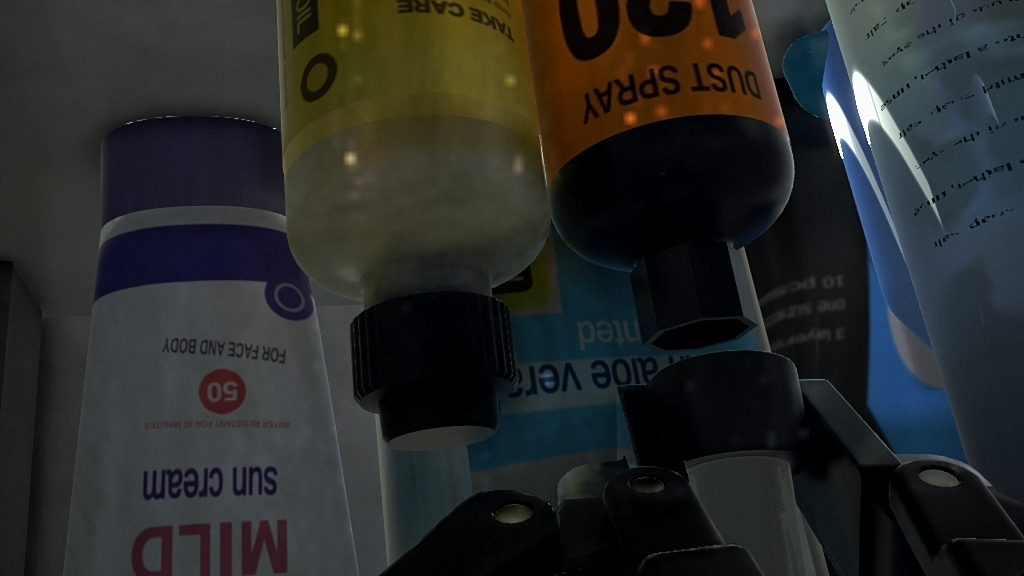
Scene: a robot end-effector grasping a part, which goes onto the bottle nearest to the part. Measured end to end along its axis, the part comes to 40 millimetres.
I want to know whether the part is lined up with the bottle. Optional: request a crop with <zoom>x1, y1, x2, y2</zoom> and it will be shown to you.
<zoom>520, 150, 940, 570</zoom>
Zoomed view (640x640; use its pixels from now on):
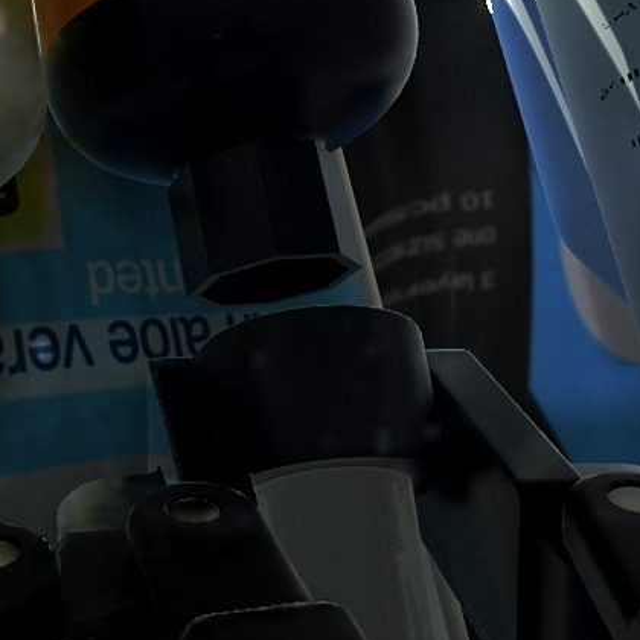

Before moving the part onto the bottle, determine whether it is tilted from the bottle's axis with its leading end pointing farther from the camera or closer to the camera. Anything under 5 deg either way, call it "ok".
farther

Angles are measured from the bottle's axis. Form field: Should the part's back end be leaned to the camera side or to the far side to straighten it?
The back end should be leaned 7.3° to the far side.

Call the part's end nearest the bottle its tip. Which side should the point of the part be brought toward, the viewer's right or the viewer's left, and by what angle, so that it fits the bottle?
The viewer's left, 3.1°

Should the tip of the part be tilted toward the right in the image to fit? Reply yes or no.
no

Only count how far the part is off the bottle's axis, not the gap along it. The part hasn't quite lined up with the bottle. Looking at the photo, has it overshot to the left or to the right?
It has overshot to the right.

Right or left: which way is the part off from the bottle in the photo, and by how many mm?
Right, 2.0 mm
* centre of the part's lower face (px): [305, 345]
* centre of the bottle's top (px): [274, 282]
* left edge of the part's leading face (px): [195, 360]
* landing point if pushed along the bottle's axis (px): [291, 279]
